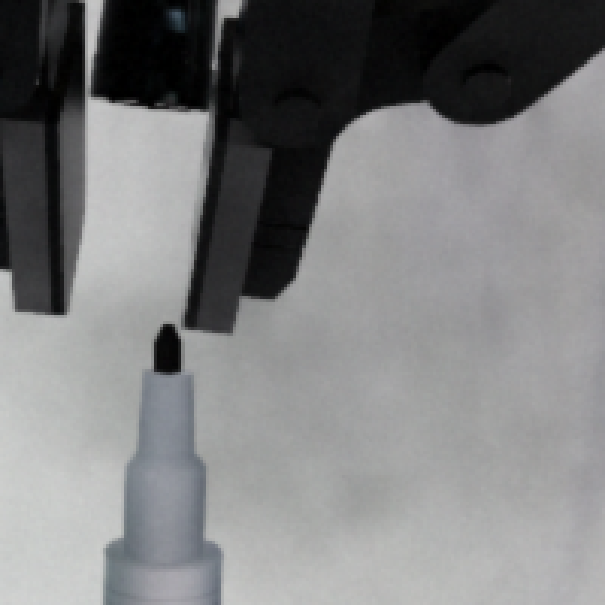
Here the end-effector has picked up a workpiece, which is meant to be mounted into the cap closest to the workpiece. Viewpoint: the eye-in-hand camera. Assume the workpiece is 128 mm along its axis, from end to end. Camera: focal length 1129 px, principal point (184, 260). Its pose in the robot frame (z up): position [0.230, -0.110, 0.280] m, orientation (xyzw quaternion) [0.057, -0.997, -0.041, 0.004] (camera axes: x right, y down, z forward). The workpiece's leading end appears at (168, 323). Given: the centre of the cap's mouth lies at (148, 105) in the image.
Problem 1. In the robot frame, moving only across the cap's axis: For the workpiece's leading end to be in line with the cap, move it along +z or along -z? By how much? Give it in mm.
Unclear from this view: probably between 17 mm -z and 10 mm +z. I'd look again from closer, or from another side.

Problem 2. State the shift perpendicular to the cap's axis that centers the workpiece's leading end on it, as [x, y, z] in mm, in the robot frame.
[6.0, 0.0, -0.1]

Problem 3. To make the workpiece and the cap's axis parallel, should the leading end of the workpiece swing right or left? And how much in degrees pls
5° right

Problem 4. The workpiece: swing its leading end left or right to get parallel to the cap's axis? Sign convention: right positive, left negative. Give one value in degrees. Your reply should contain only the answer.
5

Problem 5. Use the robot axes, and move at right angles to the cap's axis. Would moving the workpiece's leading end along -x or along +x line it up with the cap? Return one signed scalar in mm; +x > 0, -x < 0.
6
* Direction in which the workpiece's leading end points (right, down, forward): [0.02, -1.00, -0.06]
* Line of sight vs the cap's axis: 87°
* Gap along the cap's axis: 29 mm
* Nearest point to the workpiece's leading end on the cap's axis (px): (125, 318)
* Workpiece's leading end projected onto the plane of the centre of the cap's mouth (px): (193, 110)
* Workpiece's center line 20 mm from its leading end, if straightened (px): (152, 466)
